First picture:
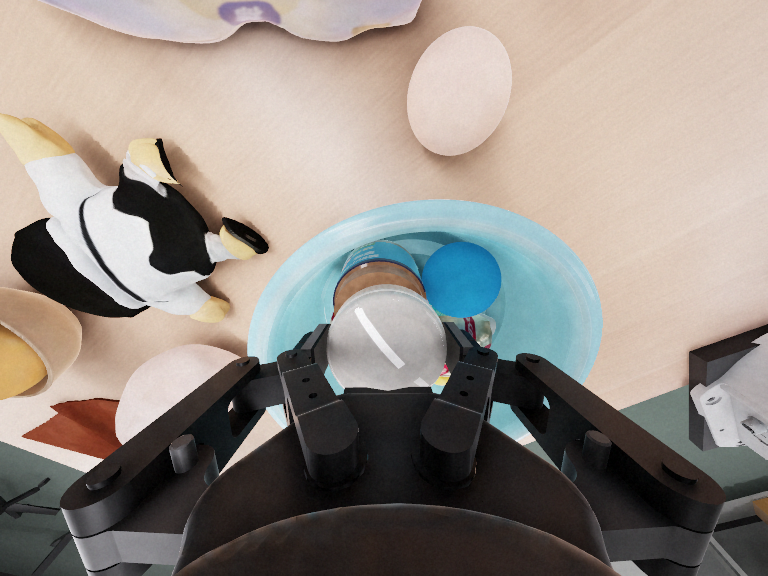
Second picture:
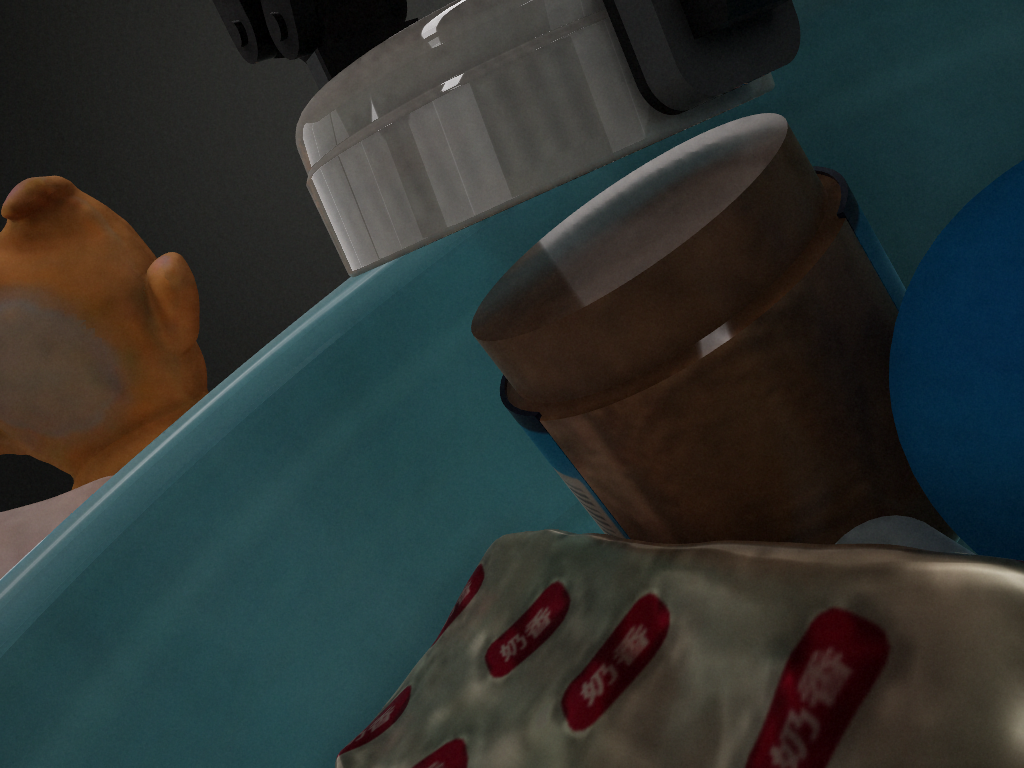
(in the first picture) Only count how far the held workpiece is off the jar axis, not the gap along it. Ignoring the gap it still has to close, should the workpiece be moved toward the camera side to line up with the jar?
Yes
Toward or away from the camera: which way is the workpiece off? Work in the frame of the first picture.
Away from the camera
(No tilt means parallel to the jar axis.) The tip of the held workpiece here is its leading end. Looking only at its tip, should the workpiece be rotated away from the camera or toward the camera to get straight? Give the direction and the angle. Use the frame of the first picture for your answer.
Toward the camera, 15°
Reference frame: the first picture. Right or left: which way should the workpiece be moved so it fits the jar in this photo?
left
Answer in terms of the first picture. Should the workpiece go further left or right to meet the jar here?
left
